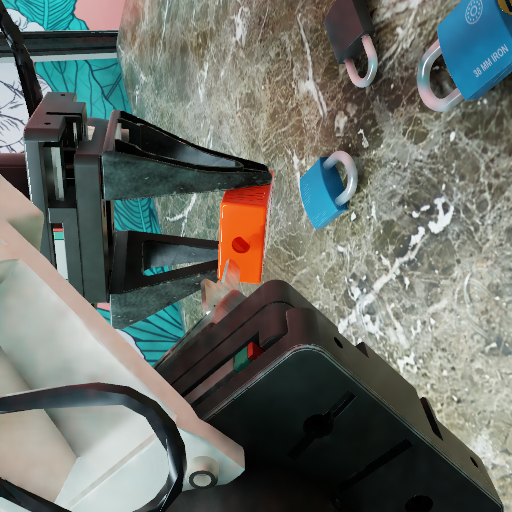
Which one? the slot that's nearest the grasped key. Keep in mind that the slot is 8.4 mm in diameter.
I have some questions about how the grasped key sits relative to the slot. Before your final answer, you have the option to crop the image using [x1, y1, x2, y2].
[180, 210, 280, 310]
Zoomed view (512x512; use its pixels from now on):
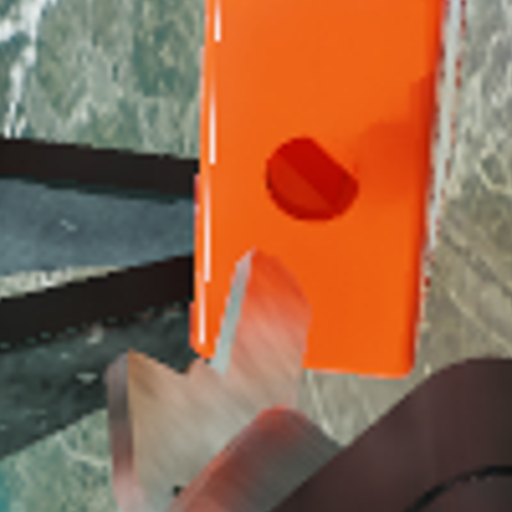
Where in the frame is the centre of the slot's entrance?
[312, 179]
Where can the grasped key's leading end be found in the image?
[277, 273]
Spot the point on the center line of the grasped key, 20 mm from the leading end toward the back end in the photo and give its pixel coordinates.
[256, 370]
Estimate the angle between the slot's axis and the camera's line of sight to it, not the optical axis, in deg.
28.0
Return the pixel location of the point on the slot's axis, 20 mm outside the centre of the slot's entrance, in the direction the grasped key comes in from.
[282, 293]
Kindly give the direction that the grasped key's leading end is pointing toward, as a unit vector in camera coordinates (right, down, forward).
[0.05, -0.36, 0.93]
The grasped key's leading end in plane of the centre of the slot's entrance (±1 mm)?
no
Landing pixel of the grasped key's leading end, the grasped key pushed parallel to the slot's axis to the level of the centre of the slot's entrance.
[294, 209]
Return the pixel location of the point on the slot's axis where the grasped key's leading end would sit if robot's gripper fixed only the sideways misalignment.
[295, 242]
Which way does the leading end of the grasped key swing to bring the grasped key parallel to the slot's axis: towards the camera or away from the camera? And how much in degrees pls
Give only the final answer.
7.7° towards
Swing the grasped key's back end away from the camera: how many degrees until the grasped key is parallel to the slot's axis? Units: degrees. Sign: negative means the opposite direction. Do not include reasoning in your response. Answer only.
7.7
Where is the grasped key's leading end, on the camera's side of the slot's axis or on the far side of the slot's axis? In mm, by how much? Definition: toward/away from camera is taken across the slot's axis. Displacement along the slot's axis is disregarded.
3.3 mm to the far side
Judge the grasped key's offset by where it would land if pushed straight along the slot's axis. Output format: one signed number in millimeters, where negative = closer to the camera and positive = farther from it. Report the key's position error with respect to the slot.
3.3
